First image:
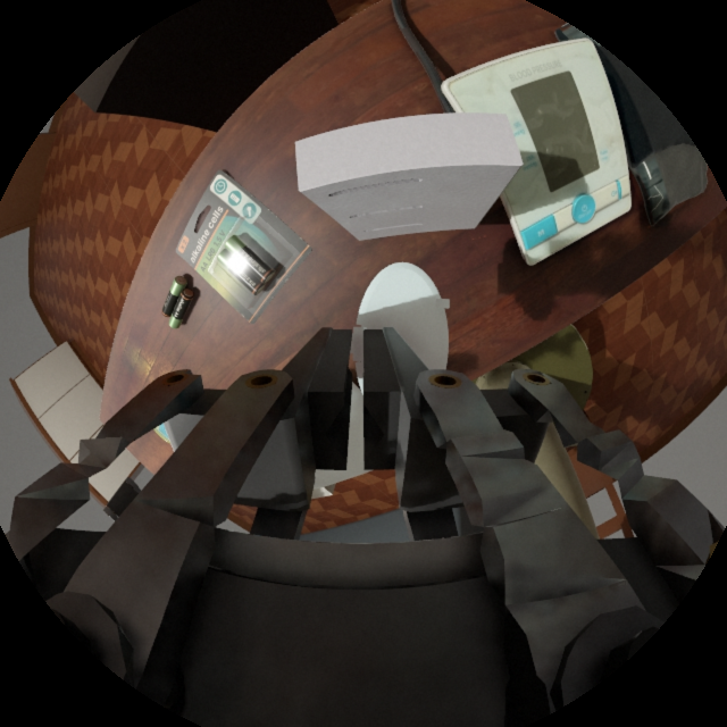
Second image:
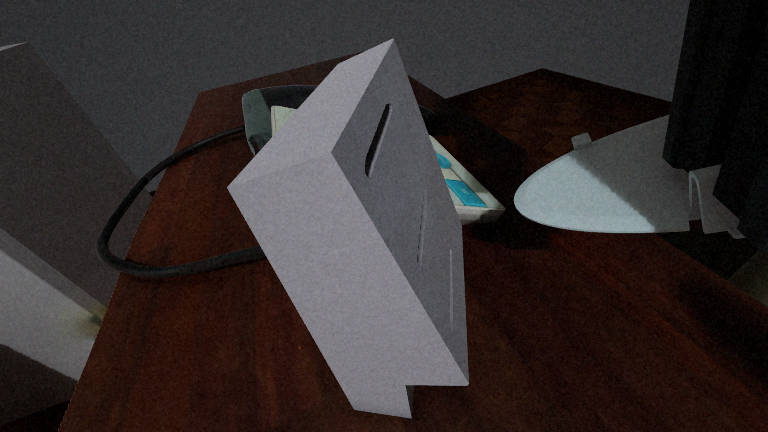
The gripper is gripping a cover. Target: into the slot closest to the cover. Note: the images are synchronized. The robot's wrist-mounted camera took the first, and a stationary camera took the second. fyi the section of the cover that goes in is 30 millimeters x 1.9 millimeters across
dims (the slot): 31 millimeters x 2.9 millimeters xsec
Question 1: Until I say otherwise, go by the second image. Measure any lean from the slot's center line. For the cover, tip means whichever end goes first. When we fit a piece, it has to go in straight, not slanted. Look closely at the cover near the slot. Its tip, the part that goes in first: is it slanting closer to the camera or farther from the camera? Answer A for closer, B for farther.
B
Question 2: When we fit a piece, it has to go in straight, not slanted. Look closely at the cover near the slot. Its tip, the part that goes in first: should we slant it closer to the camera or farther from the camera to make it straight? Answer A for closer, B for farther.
A
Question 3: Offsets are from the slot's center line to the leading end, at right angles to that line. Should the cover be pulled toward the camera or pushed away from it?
pulled
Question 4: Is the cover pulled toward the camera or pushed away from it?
pushed
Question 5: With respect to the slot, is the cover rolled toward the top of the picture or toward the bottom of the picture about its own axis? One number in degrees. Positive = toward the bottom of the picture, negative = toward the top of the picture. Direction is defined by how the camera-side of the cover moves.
-6
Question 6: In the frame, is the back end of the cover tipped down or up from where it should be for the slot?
up
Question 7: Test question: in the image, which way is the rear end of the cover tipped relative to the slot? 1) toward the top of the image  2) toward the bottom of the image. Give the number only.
1
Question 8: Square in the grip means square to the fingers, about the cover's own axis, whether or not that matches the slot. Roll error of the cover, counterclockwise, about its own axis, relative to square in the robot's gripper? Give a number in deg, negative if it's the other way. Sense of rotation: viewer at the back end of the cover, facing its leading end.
7
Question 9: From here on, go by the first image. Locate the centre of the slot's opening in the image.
(385, 210)
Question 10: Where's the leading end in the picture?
(402, 262)
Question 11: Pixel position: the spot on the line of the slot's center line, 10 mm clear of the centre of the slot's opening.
(388, 233)
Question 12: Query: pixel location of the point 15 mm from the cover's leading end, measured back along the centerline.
(402, 297)
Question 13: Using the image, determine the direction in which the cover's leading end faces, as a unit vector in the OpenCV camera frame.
[0.02, -0.99, -0.10]
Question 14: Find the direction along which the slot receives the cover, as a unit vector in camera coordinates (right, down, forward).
[-0.12, -0.97, -0.21]
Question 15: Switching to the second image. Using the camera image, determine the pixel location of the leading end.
(514, 201)
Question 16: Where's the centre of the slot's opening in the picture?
(422, 223)
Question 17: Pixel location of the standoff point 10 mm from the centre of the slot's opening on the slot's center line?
(460, 216)
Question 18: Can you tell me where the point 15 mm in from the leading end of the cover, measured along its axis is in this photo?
(585, 184)
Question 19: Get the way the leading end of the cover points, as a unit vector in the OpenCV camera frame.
[-0.81, 0.22, 0.54]
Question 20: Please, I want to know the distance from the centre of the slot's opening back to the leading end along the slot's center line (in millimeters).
22.8
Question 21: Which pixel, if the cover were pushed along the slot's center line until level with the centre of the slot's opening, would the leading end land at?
(426, 219)
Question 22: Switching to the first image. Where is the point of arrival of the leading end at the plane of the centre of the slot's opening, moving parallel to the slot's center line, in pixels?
(395, 211)
